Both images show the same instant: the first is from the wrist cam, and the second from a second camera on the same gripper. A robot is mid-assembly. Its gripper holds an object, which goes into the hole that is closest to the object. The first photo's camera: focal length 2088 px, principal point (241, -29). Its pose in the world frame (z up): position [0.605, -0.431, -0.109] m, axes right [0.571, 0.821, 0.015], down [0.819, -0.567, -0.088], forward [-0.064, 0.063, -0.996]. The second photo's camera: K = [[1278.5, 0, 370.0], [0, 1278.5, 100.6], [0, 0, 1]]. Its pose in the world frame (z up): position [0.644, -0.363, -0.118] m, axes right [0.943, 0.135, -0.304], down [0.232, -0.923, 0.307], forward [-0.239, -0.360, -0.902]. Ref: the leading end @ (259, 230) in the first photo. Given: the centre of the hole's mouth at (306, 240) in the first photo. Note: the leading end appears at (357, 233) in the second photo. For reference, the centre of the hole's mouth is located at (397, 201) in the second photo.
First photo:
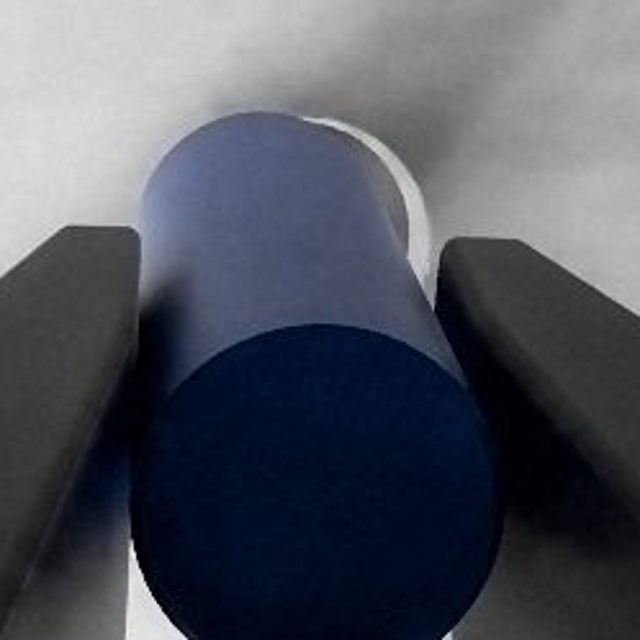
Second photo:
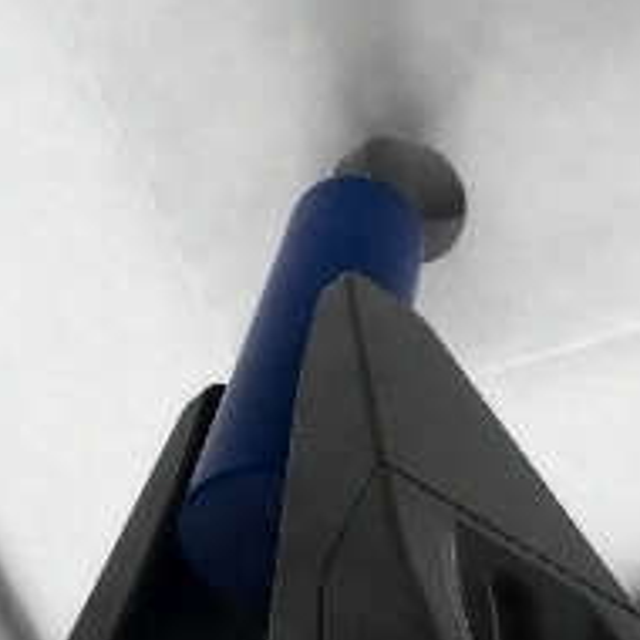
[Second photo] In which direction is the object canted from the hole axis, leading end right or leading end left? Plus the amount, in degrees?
left, 10°
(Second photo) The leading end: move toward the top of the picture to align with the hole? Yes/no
yes
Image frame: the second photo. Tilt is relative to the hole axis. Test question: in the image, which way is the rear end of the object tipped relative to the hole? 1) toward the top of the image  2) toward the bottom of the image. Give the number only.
2
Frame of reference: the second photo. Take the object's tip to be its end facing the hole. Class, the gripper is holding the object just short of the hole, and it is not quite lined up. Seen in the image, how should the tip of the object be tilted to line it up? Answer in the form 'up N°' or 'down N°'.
down 7°
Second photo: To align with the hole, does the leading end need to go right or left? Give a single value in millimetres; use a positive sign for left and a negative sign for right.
-3.0
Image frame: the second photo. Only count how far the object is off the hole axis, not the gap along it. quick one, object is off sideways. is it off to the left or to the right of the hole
to the left
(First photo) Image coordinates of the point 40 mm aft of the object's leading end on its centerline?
(303, 438)
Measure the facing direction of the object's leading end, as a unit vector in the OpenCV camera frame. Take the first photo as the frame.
[-0.04, -0.12, 0.99]
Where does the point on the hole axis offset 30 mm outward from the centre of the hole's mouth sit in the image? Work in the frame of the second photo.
(310, 316)
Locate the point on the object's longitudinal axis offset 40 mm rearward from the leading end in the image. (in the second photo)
(292, 470)
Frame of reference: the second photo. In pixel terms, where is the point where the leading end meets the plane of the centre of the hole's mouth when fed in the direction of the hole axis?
(373, 212)
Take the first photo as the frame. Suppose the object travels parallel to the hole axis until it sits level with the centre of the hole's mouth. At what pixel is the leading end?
(256, 227)
